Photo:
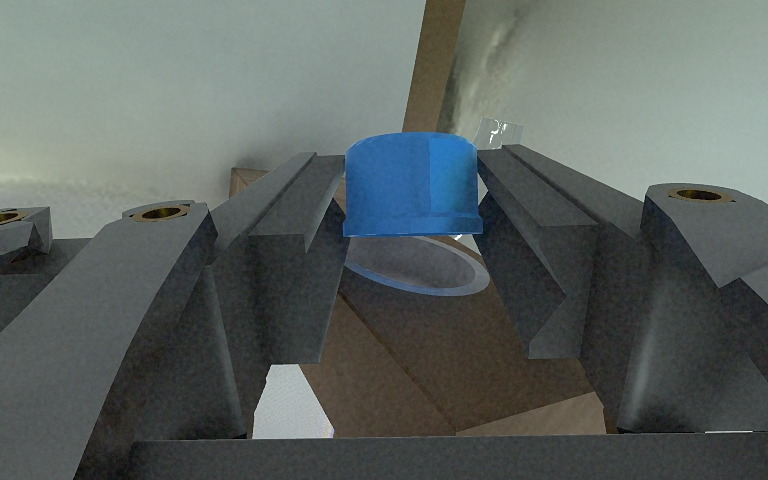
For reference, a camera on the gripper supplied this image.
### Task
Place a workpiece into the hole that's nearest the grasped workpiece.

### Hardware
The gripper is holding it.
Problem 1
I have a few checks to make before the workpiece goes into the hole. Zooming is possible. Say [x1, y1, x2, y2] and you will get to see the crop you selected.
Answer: [220, 110, 590, 480]
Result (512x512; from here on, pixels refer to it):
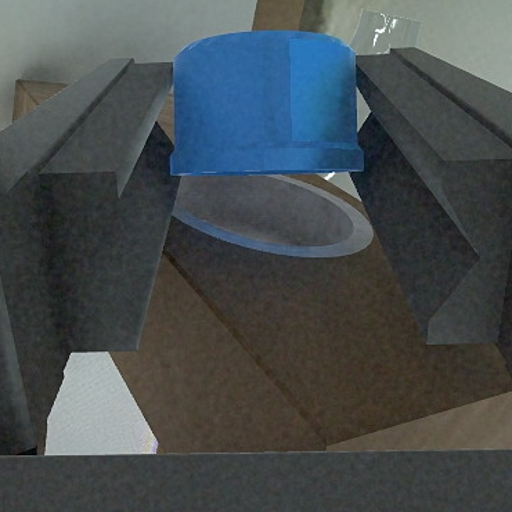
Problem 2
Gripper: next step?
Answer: Swing the workpiece's tail end 15 degrees right and 18 degrees closer to the camera, pivoting on its leading end. Shift the workpiece 15.1 mm farther from the camera. Then slide it straight in.
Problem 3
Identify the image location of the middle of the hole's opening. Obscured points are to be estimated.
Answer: (262, 203)
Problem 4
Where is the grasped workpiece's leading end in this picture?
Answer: (266, 172)
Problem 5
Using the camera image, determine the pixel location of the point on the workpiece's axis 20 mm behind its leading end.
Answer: (263, 56)
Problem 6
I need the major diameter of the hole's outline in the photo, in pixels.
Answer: 188 px
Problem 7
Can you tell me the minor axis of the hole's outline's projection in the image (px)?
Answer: 64 px
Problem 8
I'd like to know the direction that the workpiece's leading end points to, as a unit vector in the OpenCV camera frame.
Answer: [0.02, 1.00, -0.01]
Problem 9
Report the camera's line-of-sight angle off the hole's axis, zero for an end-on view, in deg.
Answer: 70 degrees
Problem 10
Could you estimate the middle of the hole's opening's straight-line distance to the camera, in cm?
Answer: 12.1 cm
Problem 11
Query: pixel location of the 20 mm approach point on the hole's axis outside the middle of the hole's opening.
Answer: (285, 107)
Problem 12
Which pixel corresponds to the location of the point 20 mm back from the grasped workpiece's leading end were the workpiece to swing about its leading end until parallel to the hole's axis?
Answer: (294, 57)
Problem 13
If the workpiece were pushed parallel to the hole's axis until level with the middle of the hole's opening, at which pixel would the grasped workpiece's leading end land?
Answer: (252, 230)
